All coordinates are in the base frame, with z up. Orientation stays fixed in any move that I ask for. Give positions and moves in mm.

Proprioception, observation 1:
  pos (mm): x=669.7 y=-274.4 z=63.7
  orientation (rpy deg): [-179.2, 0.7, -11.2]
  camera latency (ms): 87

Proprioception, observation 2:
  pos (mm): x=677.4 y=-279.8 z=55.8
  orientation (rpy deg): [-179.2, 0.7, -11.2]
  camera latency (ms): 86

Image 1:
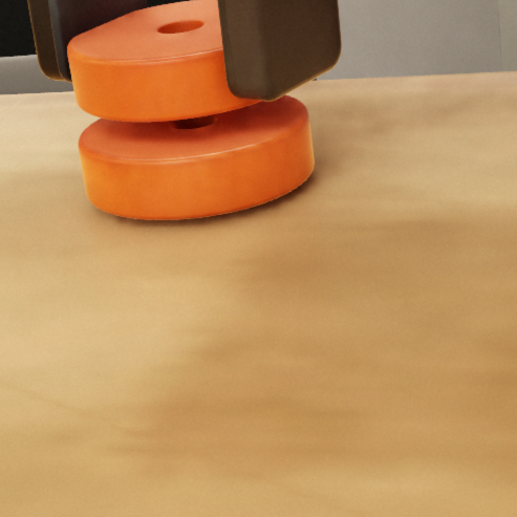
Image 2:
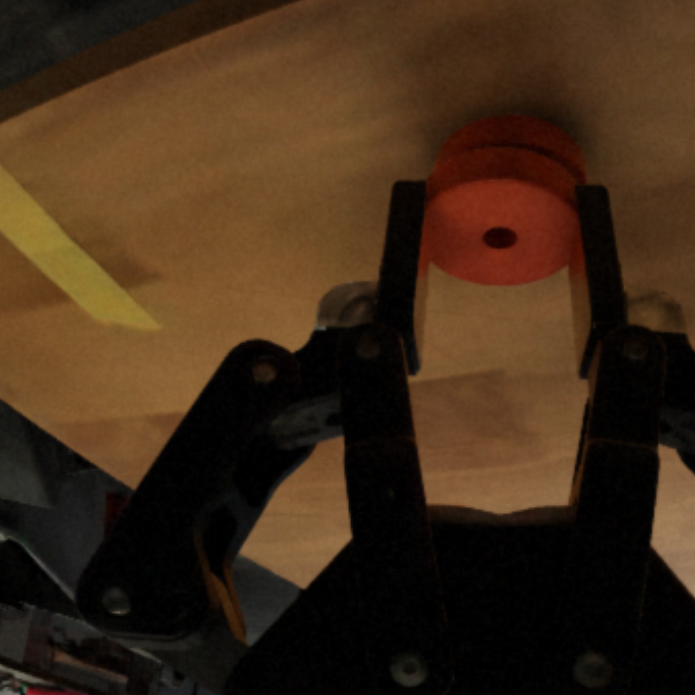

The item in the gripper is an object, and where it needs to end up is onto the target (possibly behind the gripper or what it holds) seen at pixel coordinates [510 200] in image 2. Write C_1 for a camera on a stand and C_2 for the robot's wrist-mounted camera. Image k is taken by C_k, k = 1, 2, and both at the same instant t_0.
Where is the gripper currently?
x=677.4 y=-279.8 z=55.8
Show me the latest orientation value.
[-179.2, 0.7, -11.2]
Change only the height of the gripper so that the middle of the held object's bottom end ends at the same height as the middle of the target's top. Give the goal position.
x=677.4 y=-279.8 z=51.4
